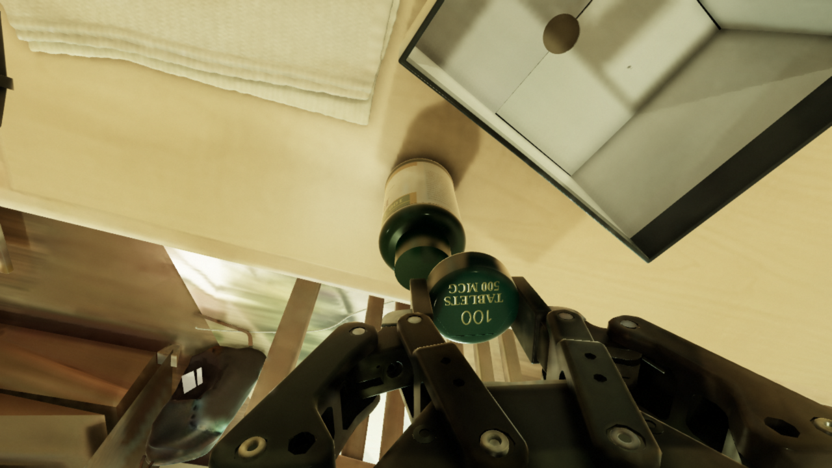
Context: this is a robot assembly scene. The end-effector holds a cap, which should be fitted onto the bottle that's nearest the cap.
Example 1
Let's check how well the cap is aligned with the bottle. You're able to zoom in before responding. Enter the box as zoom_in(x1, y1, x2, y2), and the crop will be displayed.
zoom_in(370, 150, 580, 360)
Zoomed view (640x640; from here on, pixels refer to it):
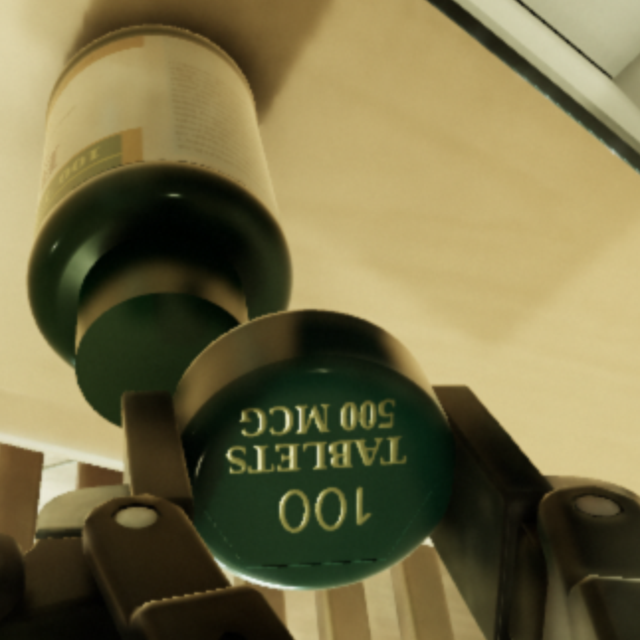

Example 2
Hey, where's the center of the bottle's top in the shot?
(165, 367)

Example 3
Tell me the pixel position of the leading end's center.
(299, 422)

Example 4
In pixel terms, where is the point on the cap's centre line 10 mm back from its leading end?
(309, 463)

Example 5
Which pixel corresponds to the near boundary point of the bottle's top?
(152, 292)

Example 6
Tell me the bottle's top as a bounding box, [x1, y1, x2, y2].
[75, 291, 255, 436]

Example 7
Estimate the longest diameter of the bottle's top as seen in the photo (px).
181

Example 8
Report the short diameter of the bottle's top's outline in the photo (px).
144

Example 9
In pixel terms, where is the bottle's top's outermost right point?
(255, 355)

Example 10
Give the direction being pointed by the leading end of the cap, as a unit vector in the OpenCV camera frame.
[-0.01, -0.44, 0.90]

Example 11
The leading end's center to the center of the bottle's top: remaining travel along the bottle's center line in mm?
23.7 mm

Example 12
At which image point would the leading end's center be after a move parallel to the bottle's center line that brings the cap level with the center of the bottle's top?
(279, 329)

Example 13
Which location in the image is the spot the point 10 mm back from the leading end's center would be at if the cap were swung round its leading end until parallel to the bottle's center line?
(309, 468)

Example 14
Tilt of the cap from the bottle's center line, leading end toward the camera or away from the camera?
Away

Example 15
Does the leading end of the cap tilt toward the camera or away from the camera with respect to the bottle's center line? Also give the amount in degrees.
5 deg away

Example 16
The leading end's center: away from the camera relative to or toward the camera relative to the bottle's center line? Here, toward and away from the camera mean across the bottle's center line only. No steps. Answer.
Toward

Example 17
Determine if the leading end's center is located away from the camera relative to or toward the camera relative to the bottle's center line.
Toward

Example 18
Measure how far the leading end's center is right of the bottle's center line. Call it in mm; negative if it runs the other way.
+20.0

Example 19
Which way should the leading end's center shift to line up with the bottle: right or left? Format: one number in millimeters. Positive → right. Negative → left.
-20.0
